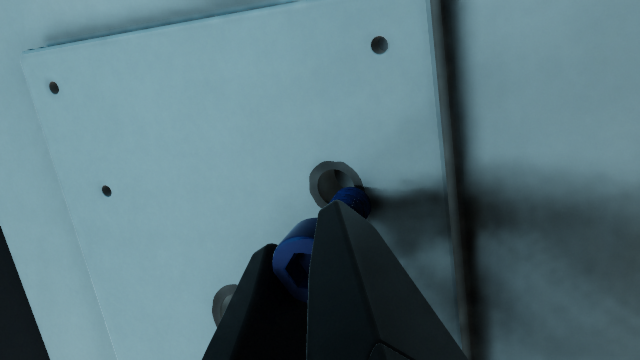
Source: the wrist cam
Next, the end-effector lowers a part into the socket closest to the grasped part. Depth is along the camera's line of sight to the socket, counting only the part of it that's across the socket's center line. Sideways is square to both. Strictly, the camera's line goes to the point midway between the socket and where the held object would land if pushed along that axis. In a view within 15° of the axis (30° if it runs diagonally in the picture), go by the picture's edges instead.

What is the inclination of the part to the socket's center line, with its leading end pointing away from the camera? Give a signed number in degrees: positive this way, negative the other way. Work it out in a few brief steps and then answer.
Leading end at (352, 203)
20 mm back along its center line: (321, 246)
If it were straight, that would be at (313, 245)
The difference has a component of 5.0 px nearer to the camera
At about 4.48 px/mm, that's 5.0 / 4.48 = 1.1 mm
Its tail end leans asin(1.1 / 20) = 3° that way, so its leading end points further from the camera
Answer: 3
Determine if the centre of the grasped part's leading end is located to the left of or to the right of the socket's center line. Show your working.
Leading end at (352, 203), socket at (335, 188)
Gap along the axis ≈ 2.0 mm
Pushed straight in, it lands at (355, 200)
Its miss has a component of 22.6 px to the right
Scale that way ≈ 4.63 px/mm
Offset = 22.6 / 4.63 = 4.9 mm
Answer: Right
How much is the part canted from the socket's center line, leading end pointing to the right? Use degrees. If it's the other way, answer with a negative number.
-3
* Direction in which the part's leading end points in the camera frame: [0.33, -0.34, 0.88]
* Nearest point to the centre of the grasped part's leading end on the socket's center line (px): (332, 191)
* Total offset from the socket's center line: 5.1 mm
